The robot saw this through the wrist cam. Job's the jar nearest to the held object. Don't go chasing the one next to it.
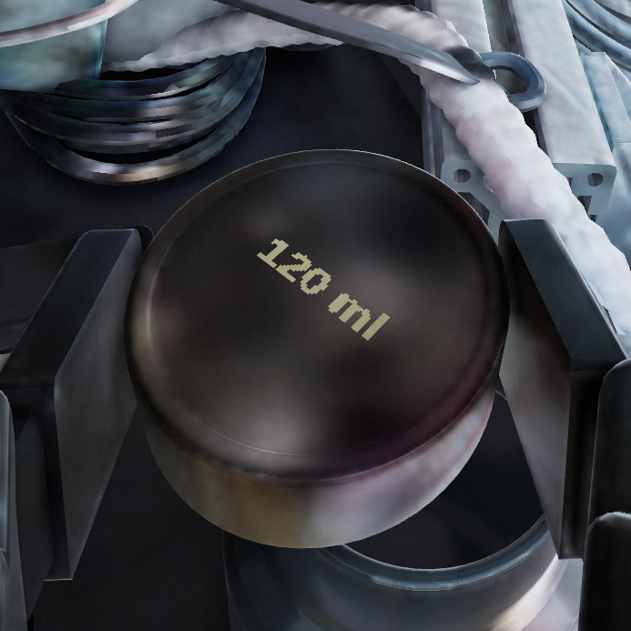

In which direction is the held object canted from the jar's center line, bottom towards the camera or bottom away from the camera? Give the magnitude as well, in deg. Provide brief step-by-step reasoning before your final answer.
If it were straight, the held object would be seen about 38° from end-on
It's seen about 32° from end-on
Its top leans 38 - 32 = 6° towards the camera, so its bottom points away from the camera
Answer: away, 6°
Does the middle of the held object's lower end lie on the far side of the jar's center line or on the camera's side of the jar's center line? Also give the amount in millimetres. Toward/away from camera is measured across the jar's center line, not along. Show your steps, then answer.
Bottom at (322, 359), jar at (425, 413)
Gap along the axis ≈ 9.1 mm
Pushed straight on, it lands at (321, 400)
Its miss has a component of 6.0 px away from the camera
Scale that way ≈ 6.19 px/mm
Offset = 6.0 / 6.19 = 1.0 mm
Answer: far side, 1.0 mm
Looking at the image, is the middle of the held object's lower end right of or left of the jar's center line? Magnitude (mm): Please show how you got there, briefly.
Bottom at (322, 359), jar at (425, 413)
Gap along the axis ≈ 9.1 mm
Pushed straight on, it lands at (321, 400)
Its miss has a component of 104.4 px left
Scale that way ≈ 7.01 px/mm
Offset = 104.4 / 7.01 = 14.9 mm
Answer: left, 14.9 mm
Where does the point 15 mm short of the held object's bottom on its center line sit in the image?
(321, 293)
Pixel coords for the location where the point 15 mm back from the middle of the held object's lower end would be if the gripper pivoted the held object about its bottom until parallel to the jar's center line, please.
(323, 283)
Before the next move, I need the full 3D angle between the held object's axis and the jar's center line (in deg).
6°
